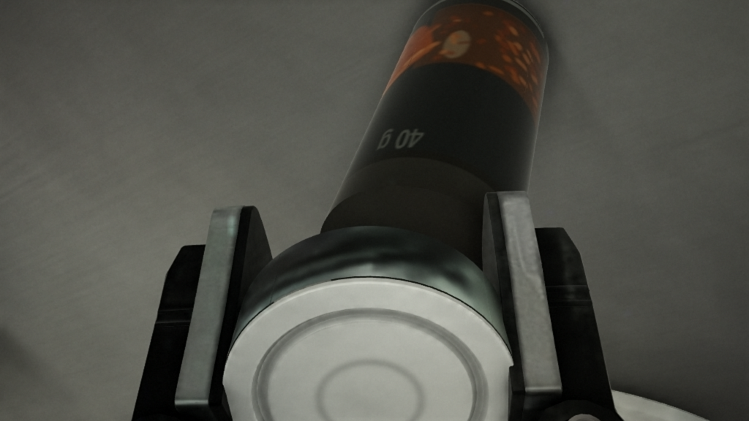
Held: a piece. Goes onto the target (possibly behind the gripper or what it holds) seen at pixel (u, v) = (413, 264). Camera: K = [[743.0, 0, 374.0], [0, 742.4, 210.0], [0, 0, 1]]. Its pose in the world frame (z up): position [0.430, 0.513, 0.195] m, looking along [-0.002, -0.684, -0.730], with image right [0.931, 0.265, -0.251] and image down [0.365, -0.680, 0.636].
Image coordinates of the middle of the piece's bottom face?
(372, 339)

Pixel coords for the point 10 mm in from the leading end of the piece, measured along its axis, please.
(370, 386)

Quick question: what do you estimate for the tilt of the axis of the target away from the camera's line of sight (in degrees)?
46 deg

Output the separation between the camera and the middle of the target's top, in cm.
15.1 cm

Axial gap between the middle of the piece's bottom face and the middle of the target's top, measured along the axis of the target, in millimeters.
35 mm

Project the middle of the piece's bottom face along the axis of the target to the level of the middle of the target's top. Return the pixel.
(420, 194)

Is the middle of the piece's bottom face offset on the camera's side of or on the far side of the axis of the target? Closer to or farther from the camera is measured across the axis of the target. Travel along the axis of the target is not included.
Camera's side

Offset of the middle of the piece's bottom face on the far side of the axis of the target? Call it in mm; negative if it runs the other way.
-18

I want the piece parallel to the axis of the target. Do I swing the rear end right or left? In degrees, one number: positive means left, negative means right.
+11

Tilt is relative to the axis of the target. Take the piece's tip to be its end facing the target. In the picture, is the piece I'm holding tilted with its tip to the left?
Yes

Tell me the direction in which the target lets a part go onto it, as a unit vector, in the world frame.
[0.00, 0.00, -1.00]

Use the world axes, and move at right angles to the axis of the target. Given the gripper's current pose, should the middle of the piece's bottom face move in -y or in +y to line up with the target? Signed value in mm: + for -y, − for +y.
+18

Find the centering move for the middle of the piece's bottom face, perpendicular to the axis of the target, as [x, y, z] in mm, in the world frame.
[4.5, -18.0, 0.0]

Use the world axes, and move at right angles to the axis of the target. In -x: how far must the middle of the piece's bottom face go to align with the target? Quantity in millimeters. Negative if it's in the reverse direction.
-5

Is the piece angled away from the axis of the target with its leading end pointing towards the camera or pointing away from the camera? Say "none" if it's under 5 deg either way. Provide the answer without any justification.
Away

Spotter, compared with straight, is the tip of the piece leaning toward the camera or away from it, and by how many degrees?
Away from the camera, 13°
